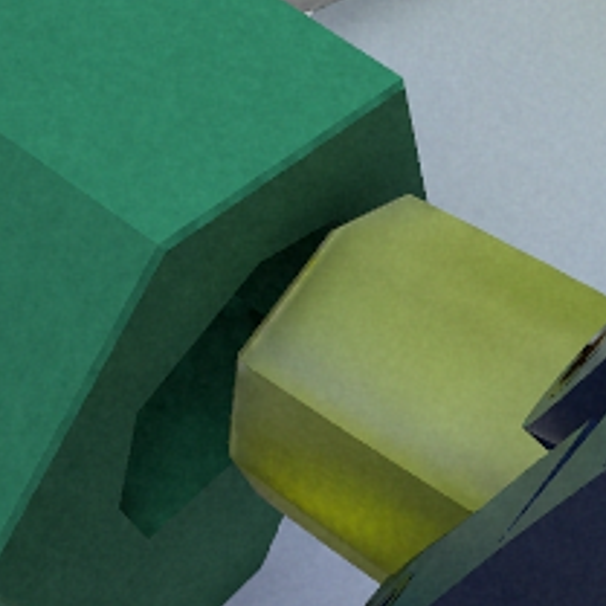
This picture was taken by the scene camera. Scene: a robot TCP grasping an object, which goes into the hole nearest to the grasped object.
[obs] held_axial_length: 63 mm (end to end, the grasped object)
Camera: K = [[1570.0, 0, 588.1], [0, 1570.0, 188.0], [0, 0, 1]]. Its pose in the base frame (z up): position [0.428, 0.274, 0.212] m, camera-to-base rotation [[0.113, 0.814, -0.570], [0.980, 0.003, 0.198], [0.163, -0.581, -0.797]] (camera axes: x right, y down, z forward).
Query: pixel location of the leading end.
(325, 333)

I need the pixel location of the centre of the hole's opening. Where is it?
(242, 374)

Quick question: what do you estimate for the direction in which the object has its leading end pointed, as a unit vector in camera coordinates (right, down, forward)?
[-0.83, -0.47, 0.31]

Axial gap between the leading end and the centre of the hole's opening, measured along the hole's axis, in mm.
4 mm

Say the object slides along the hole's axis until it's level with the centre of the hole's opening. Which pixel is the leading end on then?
(288, 307)

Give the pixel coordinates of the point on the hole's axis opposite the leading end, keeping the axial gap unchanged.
(279, 400)

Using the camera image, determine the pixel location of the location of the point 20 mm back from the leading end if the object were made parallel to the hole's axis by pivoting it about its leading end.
(495, 452)

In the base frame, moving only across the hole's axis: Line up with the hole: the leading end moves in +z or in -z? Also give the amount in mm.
-z, 4 mm

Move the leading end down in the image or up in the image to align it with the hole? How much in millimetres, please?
down, 8 mm

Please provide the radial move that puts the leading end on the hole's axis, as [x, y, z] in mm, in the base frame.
[5.0, -4.3, -3.8]

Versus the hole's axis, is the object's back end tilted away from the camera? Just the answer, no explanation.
no

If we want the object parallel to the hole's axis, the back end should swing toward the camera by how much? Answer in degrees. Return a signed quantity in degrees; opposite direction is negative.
-6

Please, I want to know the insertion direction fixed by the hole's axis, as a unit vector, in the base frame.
[-0.65, -0.76, 0.00]
